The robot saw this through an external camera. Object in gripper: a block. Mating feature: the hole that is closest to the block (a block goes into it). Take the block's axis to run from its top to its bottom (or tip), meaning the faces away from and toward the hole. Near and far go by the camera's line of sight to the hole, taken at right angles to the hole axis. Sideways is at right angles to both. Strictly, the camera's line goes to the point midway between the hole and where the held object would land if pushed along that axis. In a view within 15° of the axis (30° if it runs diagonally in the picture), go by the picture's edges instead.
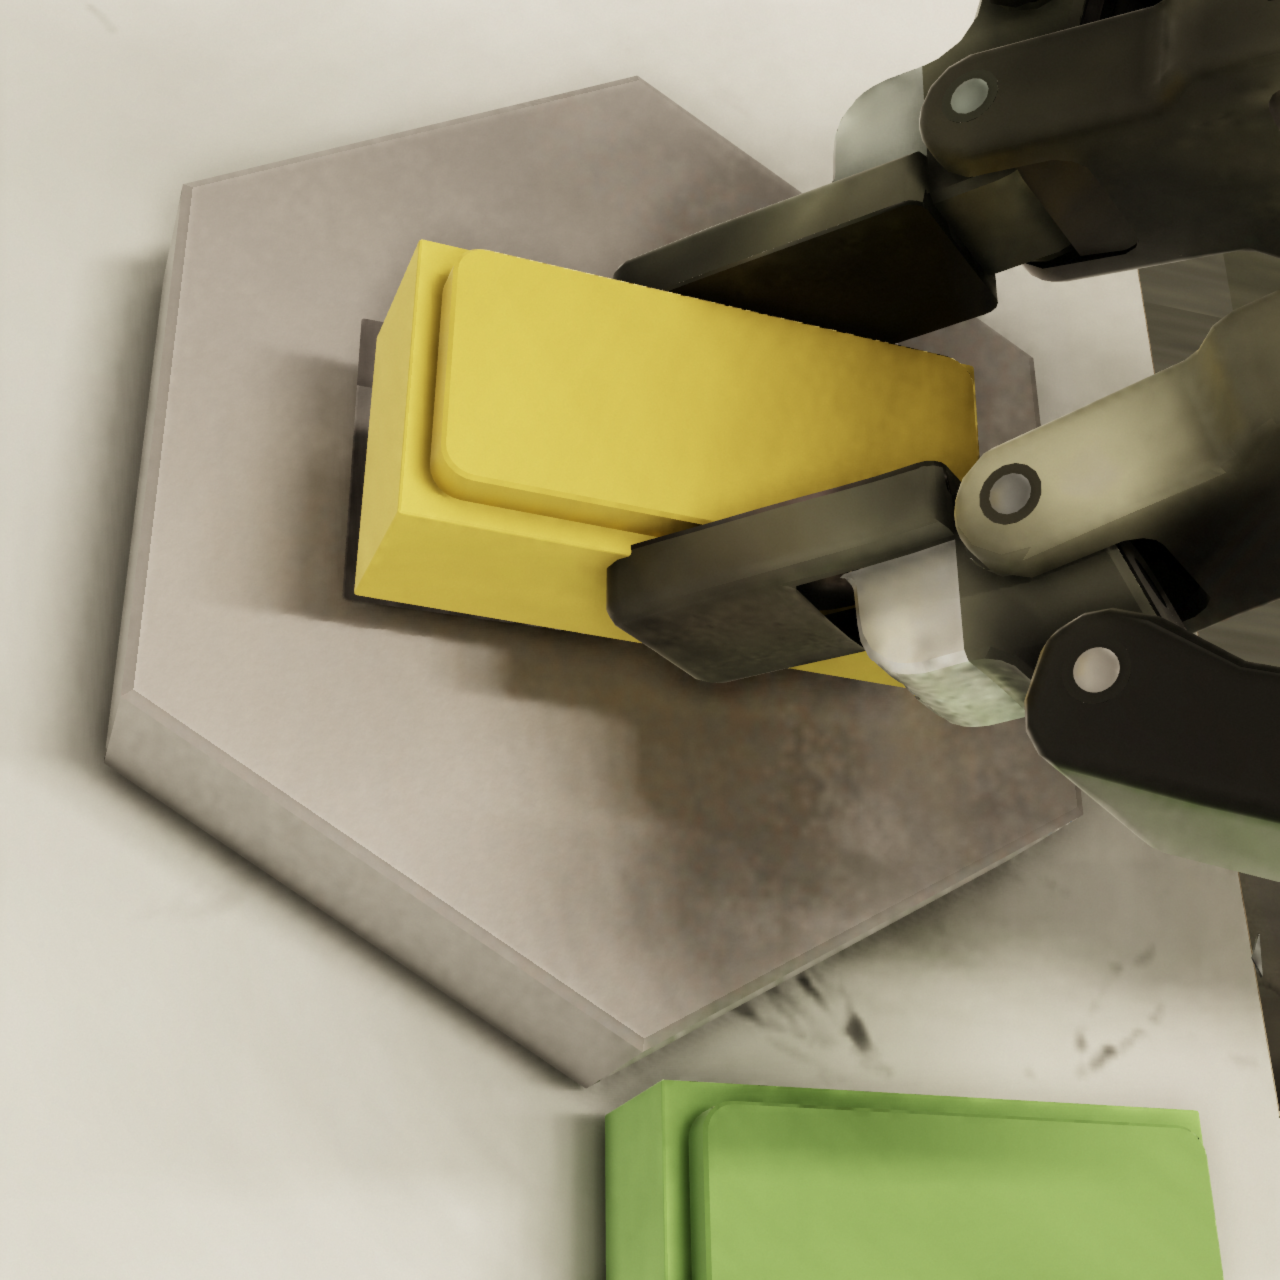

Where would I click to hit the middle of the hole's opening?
(641, 501)

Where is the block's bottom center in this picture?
(645, 515)

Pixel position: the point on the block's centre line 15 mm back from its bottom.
(695, 452)

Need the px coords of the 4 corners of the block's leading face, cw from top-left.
(376, 336), (895, 446), (906, 688), (353, 595)

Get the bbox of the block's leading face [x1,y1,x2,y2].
[353, 336, 906, 688]

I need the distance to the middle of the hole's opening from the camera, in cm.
22.3 cm

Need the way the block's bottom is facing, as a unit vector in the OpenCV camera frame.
[-0.35, 0.39, 0.86]

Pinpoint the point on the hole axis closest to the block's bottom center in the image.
(661, 473)

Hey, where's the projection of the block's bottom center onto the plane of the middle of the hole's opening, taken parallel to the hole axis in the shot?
(625, 542)

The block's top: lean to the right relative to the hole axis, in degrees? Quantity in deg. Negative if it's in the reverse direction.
+1

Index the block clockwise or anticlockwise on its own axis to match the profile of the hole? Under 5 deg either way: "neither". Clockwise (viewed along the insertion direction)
neither

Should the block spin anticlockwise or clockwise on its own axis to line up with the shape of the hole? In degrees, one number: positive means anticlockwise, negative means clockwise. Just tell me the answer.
+1

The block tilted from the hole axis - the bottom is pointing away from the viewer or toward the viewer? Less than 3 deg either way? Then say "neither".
neither

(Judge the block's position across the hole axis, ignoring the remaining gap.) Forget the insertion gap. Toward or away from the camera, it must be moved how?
Away from the camera

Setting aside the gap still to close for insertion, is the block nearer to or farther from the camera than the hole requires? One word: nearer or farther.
nearer
